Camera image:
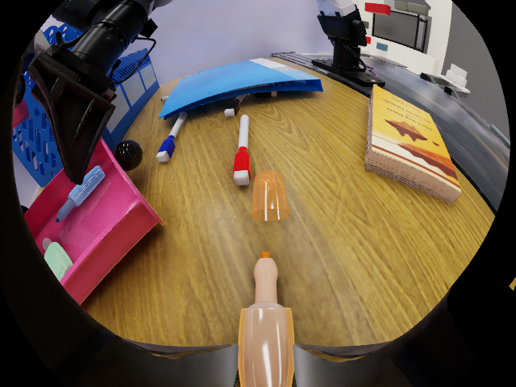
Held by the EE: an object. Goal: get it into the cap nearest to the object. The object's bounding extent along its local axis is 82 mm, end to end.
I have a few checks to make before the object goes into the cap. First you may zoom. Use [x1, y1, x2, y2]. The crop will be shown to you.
[210, 170, 390, 350]
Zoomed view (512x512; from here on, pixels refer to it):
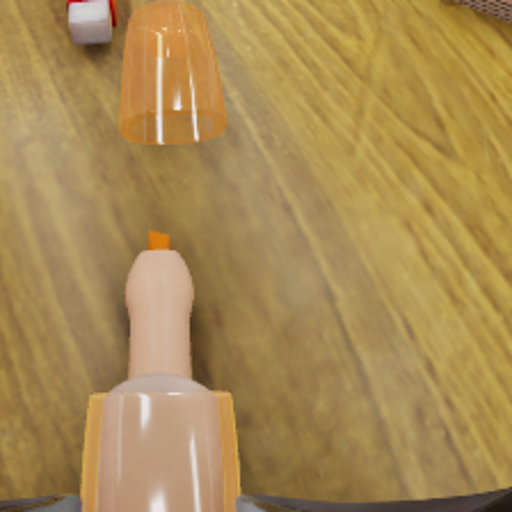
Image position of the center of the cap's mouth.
[173, 128]
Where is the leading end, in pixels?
[158, 231]
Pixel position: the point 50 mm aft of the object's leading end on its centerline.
[161, 484]
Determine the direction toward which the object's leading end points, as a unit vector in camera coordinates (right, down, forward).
[0.01, -0.76, 0.66]
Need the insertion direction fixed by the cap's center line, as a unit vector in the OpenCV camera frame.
[-0.01, -0.78, 0.63]
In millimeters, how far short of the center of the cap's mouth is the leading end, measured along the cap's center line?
26.3 mm
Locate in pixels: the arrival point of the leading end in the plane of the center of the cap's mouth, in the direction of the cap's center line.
[154, 122]
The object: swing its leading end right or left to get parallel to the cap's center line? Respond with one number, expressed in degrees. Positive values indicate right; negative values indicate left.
-0.9
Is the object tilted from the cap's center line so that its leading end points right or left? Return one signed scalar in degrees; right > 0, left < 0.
+0.9
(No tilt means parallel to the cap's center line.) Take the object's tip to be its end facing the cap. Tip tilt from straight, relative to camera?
1.9° away from the camera.
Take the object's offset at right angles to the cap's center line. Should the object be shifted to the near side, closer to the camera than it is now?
No
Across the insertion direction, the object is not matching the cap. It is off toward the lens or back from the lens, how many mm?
Toward the lens, 2.7 mm.
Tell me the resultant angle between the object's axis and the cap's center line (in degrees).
2.1°
